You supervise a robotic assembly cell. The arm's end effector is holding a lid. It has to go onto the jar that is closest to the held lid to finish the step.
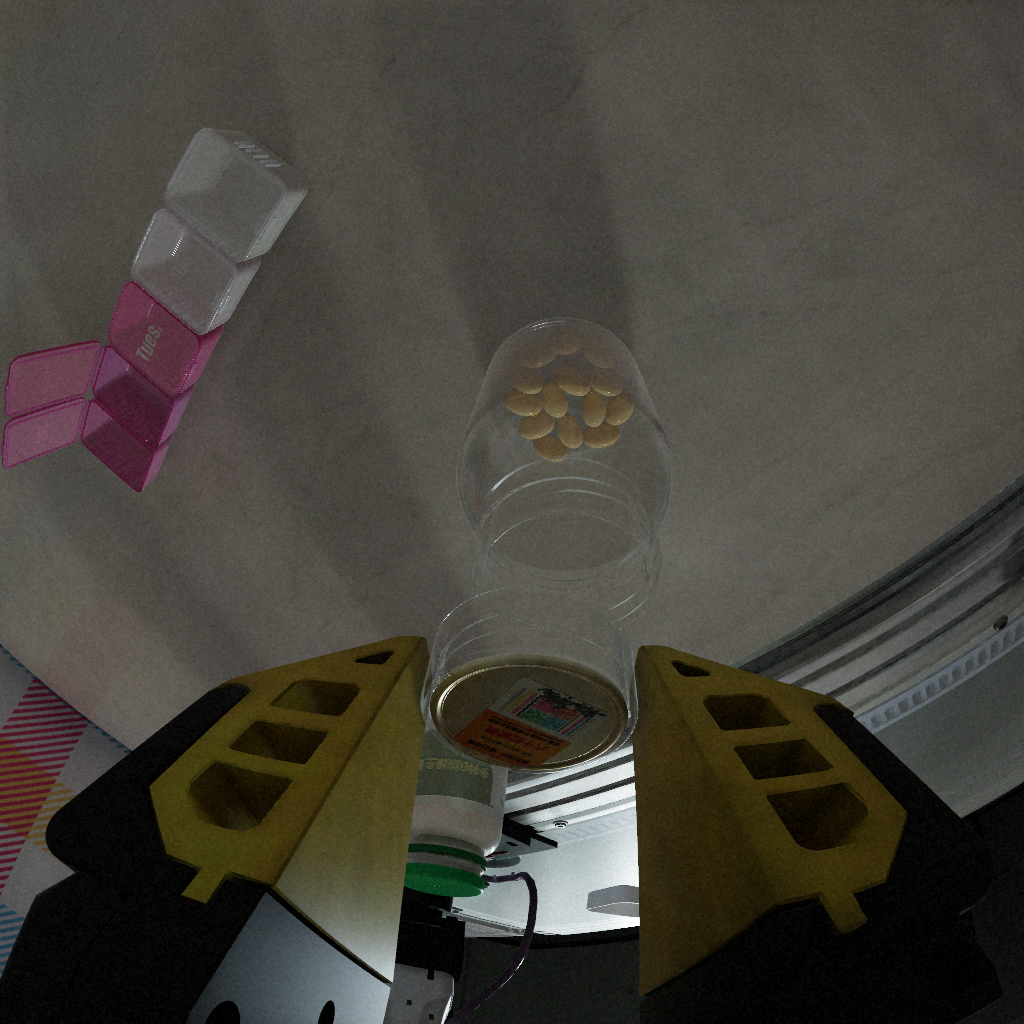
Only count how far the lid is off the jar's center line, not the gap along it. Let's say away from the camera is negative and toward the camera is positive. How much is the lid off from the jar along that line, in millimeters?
-17.7 mm
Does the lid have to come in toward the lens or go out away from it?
in
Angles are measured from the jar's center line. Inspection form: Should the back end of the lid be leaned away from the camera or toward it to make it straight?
The back end should be leaned 3.0° away from the camera.
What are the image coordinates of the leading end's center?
[532, 660]
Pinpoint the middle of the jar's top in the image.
[565, 582]
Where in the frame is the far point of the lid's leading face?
[531, 717]
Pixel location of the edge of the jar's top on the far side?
[561, 644]
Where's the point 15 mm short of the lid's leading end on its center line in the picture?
[527, 723]
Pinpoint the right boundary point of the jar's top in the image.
[658, 584]
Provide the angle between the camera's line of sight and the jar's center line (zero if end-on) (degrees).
42.8°
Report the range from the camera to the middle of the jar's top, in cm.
9.2 cm
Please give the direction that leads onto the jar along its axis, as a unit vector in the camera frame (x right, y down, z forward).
[0.08, -0.57, 0.82]
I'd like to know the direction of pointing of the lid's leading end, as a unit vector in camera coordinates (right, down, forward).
[0.08, -0.53, 0.84]
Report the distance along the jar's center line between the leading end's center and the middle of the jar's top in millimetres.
3.7 mm
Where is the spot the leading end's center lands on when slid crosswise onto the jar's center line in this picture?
[565, 597]
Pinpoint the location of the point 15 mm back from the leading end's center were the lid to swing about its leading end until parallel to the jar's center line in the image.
[527, 725]
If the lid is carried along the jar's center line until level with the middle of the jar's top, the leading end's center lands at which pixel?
[533, 646]
